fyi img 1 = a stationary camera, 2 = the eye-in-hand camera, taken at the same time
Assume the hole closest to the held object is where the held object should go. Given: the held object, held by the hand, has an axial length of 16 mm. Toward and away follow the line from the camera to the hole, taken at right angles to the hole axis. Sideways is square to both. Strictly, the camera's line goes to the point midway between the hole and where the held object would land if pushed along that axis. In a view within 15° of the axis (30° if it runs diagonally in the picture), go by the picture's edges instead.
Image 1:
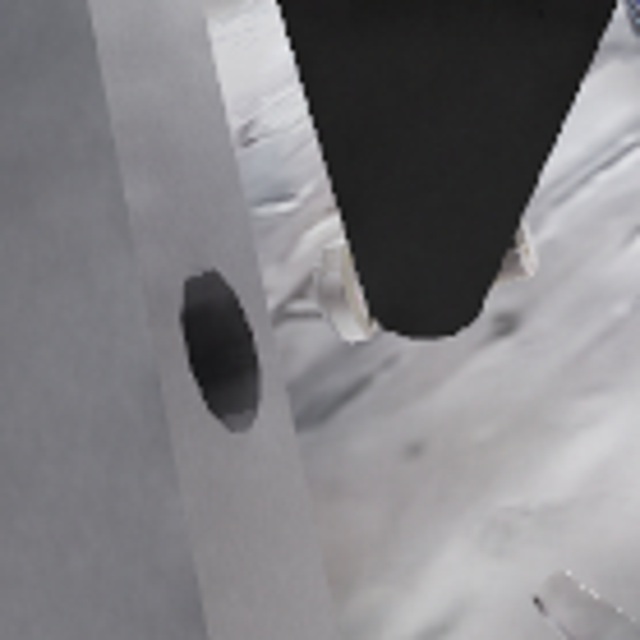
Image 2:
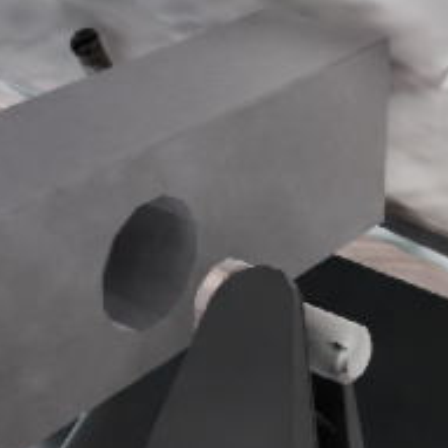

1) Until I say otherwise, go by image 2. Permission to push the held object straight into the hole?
Yes. It's lined up and straight, so push it straight in.
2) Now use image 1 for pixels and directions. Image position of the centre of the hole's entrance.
x=223, y=348
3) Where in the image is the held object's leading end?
x=323, y=297
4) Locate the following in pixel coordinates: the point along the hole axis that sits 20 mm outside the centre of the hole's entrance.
x=475, y=278
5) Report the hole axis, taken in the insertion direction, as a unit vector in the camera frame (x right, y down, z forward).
[-0.93, 0.28, 0.24]
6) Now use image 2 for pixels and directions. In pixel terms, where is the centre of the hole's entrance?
x=151, y=263
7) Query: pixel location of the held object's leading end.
x=209, y=295
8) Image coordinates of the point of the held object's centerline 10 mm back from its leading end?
x=301, y=333
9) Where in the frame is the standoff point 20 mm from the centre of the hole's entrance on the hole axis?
x=327, y=335
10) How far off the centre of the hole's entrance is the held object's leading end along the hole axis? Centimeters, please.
0.85 cm
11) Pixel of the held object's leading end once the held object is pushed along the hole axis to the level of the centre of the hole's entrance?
x=138, y=265
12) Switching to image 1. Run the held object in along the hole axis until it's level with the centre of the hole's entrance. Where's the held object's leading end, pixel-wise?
x=221, y=326
